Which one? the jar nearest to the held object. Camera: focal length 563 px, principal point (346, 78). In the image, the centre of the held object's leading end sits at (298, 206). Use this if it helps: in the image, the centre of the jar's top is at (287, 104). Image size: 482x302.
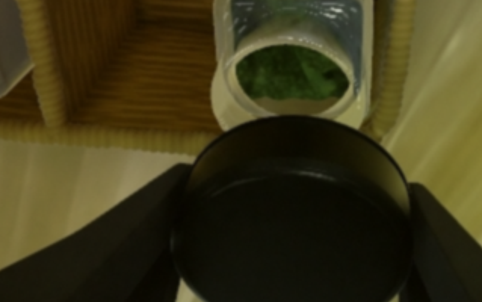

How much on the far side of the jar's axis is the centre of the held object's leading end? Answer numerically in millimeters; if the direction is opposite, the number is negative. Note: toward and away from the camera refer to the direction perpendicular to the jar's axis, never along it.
1.4
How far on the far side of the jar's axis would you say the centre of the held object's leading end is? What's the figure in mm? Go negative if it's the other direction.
1.4
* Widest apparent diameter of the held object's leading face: 227 px
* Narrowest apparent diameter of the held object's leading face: 168 px
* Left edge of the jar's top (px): (209, 93)
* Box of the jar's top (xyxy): [210, 35, 364, 164]
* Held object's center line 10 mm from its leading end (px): (293, 246)
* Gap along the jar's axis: 32.5 mm
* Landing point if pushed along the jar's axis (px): (308, 112)
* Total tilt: 0 degrees
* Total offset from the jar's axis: 5.5 mm
